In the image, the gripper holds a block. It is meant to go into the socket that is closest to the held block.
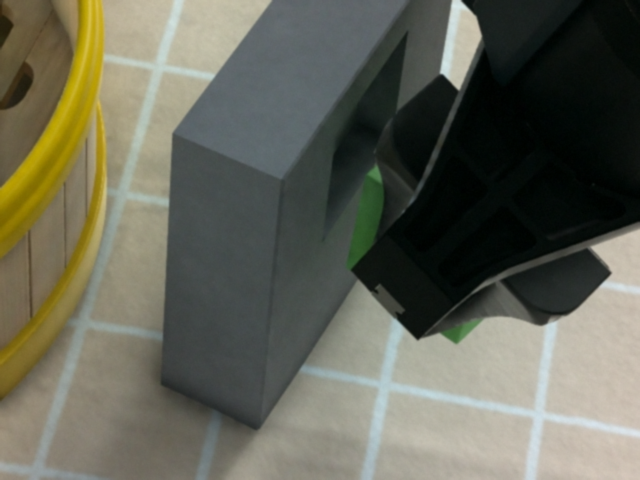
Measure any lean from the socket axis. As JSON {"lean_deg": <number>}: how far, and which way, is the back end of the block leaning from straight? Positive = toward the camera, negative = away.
{"lean_deg": 7}
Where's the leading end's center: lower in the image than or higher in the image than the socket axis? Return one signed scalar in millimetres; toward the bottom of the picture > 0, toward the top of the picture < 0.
+7.3
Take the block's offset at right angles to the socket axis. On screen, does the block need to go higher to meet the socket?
Yes
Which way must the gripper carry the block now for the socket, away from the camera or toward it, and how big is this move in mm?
Toward the camera, 5.2 mm.
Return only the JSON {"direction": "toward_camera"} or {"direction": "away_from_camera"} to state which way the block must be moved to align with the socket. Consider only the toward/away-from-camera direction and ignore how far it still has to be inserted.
{"direction": "toward_camera"}
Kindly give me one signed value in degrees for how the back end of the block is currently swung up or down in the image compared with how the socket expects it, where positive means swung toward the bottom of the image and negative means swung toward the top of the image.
+10°
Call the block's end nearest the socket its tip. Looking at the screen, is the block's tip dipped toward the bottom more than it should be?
No
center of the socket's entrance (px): (364, 136)
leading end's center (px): (397, 183)
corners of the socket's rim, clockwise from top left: (408, 28), (392, 137), (321, 243), (335, 135)
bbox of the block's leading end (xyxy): [344, 98, 451, 268]
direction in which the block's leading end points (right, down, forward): [-0.78, -0.54, 0.34]
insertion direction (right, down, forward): [-0.89, -0.39, 0.23]
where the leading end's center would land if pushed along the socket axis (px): (357, 166)
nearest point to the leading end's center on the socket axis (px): (405, 153)
